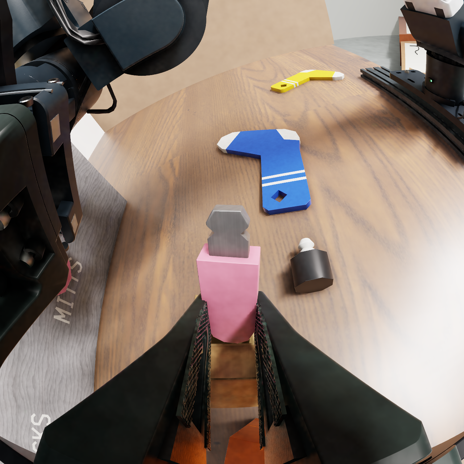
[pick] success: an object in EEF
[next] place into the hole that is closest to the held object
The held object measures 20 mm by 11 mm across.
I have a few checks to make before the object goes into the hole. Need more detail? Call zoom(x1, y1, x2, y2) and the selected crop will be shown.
zoom(90, 190, 330, 430)
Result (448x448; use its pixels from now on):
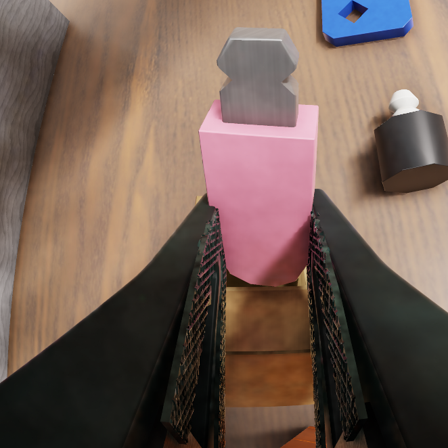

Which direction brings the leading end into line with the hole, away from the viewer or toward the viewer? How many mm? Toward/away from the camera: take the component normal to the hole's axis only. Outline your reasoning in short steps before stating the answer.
Leading end at (266, 267), hole at (263, 269)
Gap along the axis ≈ 8.5 mm
Pushed straight in, it lands at (265, 289)
Its miss has a component of 19.9 px toward the viewer
Scale that way ≈ 2.83 px/mm
Offset = 19.9 / 2.83 = 7.0 mm
Answer: 7.0 mm away

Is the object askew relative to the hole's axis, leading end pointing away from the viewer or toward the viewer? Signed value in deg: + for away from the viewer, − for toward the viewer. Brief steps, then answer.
If it were straight, the object would be seen about 43° from end-on
It's seen about 37° from end-on
Its tail end leans 43 - 37 = 6° toward the viewer, so its leading end points away from the viewer
Answer: 6

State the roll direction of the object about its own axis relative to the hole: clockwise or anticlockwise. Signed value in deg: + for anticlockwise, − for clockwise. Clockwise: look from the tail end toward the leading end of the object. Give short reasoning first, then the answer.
Across its leading end, its midline runs from (245, 265) to (288, 270)
Matched to the hole, that would run from (244, 268) to (288, 266)
So it's rolled about 12° clockwise
Answer: -12

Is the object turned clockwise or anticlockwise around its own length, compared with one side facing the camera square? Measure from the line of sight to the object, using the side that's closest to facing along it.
clockwise

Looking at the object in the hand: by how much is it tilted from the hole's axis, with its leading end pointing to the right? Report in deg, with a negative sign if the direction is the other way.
3

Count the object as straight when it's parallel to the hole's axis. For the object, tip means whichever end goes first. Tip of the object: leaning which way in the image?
Right

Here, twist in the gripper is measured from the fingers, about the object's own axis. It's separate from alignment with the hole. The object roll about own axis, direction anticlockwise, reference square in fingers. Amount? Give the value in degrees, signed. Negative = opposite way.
-10

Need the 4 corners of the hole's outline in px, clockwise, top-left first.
(224, 254), (301, 253), (306, 285), (222, 287)

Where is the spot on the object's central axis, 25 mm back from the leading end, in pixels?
(263, 192)

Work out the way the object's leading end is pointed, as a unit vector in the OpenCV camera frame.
[0.03, 0.89, 0.46]
